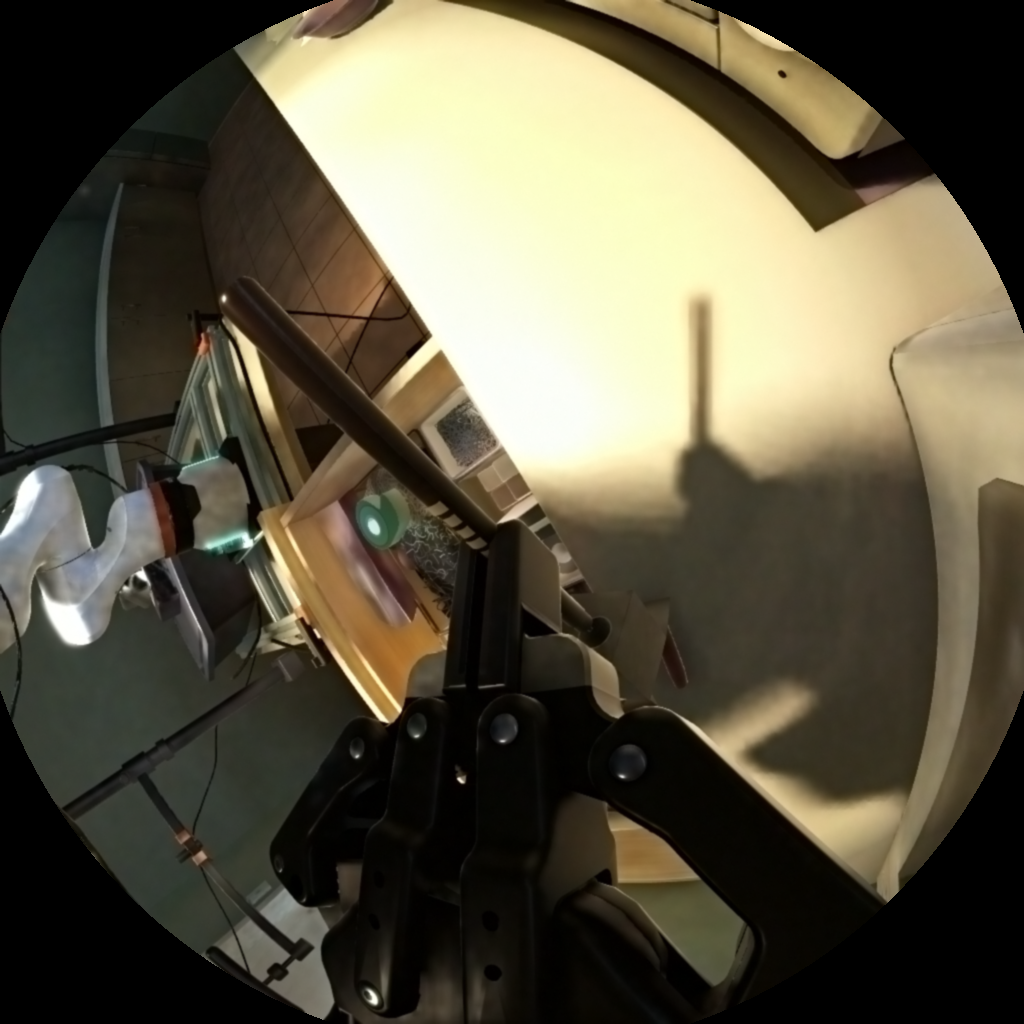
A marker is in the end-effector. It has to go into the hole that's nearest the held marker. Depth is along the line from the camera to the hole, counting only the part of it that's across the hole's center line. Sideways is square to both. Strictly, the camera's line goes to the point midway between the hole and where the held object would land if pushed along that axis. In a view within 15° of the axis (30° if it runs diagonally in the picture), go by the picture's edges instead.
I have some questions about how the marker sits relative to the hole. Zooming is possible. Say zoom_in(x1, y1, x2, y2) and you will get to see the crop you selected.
zoom_in(530, 550, 640, 660)
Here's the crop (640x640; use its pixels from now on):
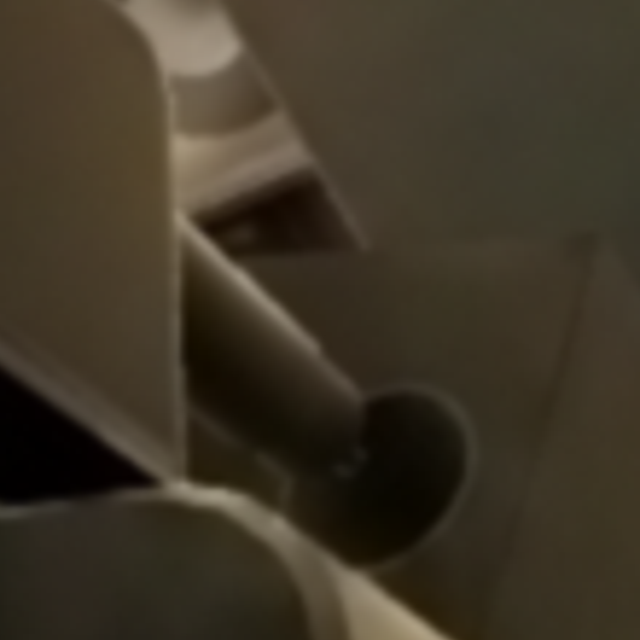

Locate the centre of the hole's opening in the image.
(375, 478)

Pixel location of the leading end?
(353, 463)

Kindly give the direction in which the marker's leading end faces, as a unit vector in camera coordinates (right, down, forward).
[0.53, 0.57, 0.63]

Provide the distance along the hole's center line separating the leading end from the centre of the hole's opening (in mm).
2.8

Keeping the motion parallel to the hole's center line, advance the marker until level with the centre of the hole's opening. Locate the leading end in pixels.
(376, 486)

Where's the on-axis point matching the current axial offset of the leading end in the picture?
(353, 455)

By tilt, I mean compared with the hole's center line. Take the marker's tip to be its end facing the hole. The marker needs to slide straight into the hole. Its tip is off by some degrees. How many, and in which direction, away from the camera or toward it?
14 degrees, away from the camera.

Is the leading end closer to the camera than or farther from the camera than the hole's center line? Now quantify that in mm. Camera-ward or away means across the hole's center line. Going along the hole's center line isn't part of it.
0.5 mm closer
